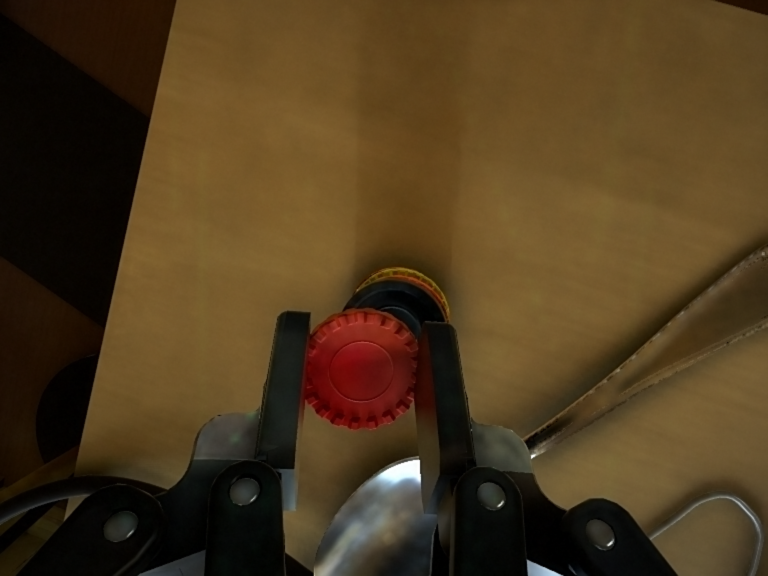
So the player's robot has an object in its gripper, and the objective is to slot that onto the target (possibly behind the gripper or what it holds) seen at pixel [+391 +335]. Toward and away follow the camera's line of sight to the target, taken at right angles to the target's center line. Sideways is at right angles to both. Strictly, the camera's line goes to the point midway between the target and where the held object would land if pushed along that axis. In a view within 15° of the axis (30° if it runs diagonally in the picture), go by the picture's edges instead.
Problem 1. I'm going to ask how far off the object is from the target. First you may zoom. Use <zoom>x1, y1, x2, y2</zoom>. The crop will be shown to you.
<zoom>200, 170, 500, 470</zoom>
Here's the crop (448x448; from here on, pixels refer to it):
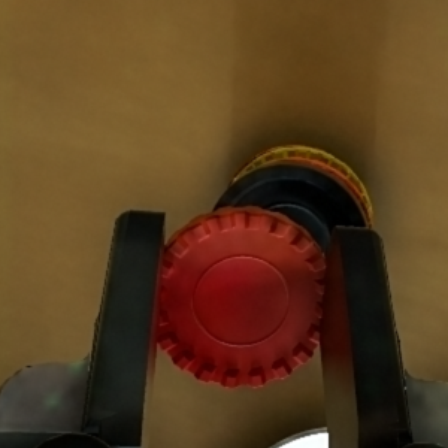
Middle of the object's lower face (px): x=241, y=292
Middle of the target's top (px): x=285, y=246
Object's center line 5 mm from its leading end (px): x=242, y=303
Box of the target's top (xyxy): [204, 164, 369, 327]
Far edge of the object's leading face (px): x=204, y=369
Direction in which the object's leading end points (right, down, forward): [-0.08, -0.24, 0.97]
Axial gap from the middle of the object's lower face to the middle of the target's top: 14.7 mm
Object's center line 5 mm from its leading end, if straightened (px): x=236, y=301
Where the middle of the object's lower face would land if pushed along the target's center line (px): x=253, y=269
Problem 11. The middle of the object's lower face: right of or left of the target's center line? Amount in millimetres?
3.7 mm left
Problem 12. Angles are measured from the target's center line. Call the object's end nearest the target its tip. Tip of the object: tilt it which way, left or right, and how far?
12° to the right
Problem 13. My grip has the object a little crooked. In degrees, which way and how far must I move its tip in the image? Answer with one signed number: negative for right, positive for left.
-12°
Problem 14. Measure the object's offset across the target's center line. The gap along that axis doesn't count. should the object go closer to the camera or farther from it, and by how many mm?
closer to the camera, 6.9 mm
